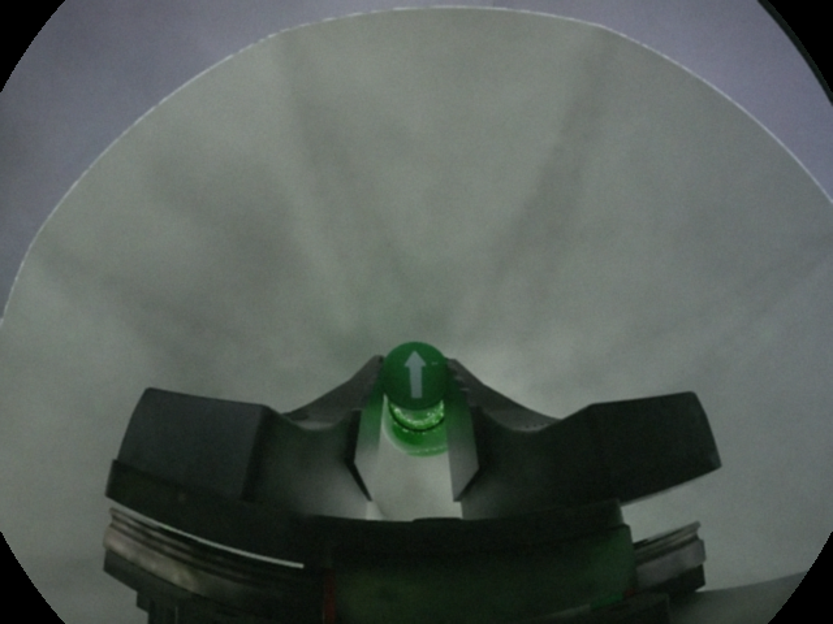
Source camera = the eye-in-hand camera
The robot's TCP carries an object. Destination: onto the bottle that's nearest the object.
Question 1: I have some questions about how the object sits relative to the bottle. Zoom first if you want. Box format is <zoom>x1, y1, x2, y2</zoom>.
<zoom>340, 290, 500, 450</zoom>
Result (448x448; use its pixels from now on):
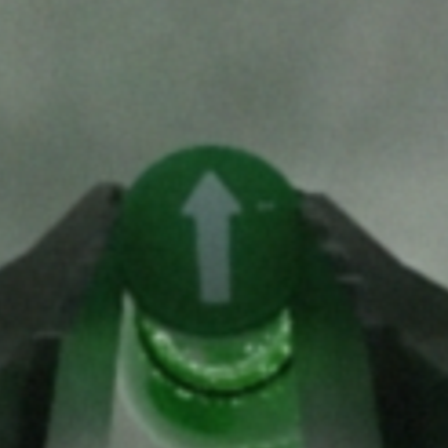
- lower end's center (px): x=210, y=253
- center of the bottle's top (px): x=218, y=300
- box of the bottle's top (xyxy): [142, 226, 295, 376]
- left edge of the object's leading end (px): x=116, y=252
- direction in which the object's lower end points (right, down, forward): [-0.03, 0.38, 0.92]
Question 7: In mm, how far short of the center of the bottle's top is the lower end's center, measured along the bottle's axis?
Hard to tell when looking along the axis: roughly 0 to 7 mm. A look from the side would help.
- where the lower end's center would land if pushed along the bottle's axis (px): x=211, y=256
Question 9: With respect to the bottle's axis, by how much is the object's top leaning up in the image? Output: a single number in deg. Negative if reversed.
-1
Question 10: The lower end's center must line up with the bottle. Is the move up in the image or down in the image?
down
